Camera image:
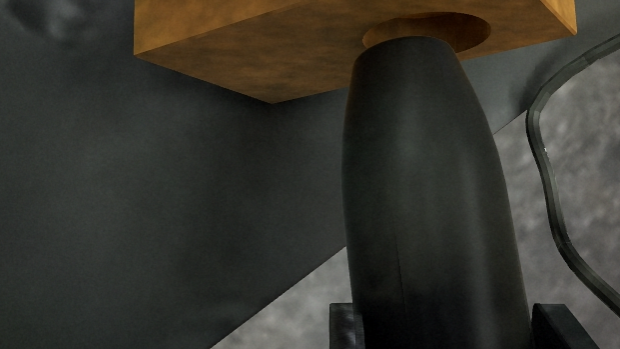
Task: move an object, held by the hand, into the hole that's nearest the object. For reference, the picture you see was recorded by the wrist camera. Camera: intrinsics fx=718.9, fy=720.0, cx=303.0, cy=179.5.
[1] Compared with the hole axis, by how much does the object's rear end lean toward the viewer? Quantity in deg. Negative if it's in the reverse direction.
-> 4.4
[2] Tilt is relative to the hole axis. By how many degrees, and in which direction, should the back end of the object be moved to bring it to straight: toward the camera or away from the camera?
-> 4.4°, away from the camera
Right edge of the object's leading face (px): [452, 47]
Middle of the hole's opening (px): [426, 37]
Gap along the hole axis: 0.43 cm
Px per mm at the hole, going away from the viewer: 1.4
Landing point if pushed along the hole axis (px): [401, 38]
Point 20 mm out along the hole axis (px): [430, 114]
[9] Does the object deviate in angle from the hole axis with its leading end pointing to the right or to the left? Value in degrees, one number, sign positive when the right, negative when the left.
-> -5.3
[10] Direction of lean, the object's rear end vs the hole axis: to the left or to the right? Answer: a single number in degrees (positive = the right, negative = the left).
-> 5.3
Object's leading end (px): [402, 55]
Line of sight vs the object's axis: 66.2°
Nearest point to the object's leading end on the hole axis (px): [427, 53]
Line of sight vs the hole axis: 69.4°
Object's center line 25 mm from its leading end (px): [415, 149]
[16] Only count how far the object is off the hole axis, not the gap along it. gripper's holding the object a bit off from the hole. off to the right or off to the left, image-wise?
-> to the left
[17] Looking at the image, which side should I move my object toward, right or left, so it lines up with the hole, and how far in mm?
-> Right, 6.2 mm
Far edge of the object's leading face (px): [404, 74]
